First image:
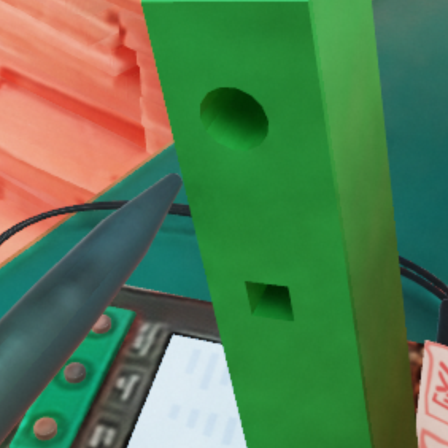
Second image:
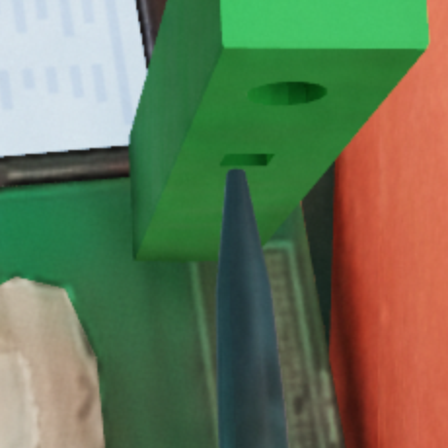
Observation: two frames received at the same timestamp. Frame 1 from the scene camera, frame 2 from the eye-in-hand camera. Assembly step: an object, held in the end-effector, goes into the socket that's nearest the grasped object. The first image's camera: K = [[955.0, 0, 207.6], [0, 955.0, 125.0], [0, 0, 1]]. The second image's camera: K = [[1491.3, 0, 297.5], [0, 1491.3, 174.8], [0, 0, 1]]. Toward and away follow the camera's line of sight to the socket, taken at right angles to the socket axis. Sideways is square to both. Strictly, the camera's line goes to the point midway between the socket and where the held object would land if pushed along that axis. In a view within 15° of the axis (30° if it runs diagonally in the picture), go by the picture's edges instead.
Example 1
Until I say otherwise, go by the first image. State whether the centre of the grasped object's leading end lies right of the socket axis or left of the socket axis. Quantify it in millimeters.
1.5 mm left
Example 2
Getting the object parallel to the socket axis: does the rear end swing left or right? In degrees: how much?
4 deg right
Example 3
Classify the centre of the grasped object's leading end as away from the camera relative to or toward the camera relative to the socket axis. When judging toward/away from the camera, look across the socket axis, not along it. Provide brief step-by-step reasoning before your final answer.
The first image: leading end at (175, 179), socket at (233, 119)
The second image: leading end at (235, 170), socket at (286, 93)
Let g be the gap along the axis, d the offset away from the first image's camera, and s the offset to the right in the first image
s ≈ -1.5 mm
In the first image it looks 9.0 mm out along the axis: 0.64 g + 0.77 d + 0.01 s = 9.0
In the second image it looks 7.4 mm out along the axis: 0.96 g + 0.18 d + 0.22 s = 7.4
Solving: g = 6.9 mm, d = 5.9 mm
Final answer: away
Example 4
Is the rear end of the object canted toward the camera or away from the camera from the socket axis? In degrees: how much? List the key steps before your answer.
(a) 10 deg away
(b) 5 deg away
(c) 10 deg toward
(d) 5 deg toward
Leading end at (175, 179)
20 mm back along its center line: (85, 282)
If it were straight, that would be at (89, 300)
The difference has a component of 11.2 px toward the camera
At about 6.61 px/mm, that's 11.2 / 6.61 = 1.7 mm
Its rear end leans asin(1.7 / 20) = 5° that way, so its leading end points away from the camera
Final answer: d
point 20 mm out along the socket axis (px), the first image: (158, 229)
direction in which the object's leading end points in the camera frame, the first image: [0.40, -0.44, 0.81]
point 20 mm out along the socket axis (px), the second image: (297, 291)
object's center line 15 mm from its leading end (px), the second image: (245, 314)
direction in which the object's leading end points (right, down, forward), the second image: [-0.08, -0.94, 0.33]
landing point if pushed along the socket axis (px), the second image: (232, 104)
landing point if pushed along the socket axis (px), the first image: (200, 144)
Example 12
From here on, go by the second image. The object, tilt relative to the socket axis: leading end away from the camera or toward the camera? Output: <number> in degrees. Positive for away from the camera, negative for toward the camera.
+6
